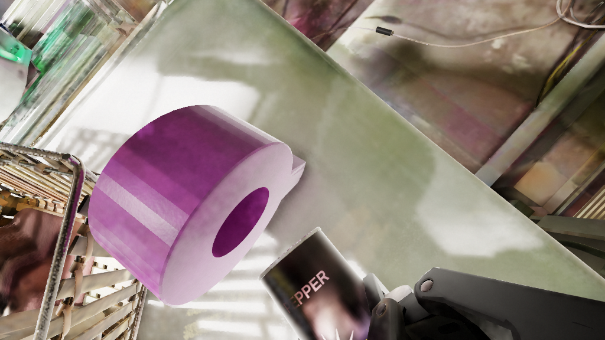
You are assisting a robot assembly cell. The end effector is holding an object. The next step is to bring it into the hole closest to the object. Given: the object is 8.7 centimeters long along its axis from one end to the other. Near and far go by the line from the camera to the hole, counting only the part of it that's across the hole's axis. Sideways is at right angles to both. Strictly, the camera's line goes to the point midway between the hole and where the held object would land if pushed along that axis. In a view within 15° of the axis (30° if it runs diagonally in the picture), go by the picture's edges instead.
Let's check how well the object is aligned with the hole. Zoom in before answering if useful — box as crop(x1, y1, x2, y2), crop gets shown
crop(170, 50, 460, 340)
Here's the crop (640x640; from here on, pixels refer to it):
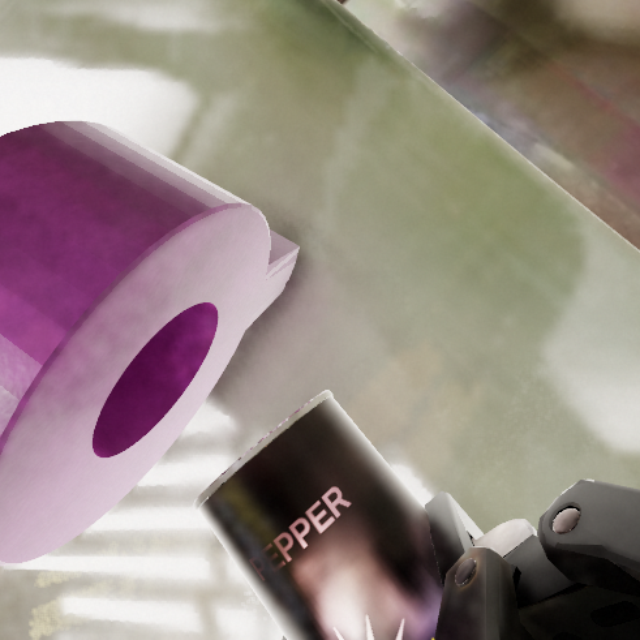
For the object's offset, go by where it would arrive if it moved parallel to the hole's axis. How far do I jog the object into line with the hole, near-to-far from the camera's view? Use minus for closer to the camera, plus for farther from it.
-11.3 mm
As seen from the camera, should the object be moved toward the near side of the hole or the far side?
near
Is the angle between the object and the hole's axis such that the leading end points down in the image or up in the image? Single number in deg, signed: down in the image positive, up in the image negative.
-18
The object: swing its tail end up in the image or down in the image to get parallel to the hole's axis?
up
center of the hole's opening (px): (162, 378)
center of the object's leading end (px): (264, 444)
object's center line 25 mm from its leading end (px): (328, 530)
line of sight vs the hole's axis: 71 deg
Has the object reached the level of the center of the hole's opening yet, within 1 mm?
no
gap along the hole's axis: 28.4 mm
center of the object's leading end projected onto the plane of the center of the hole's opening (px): (176, 383)
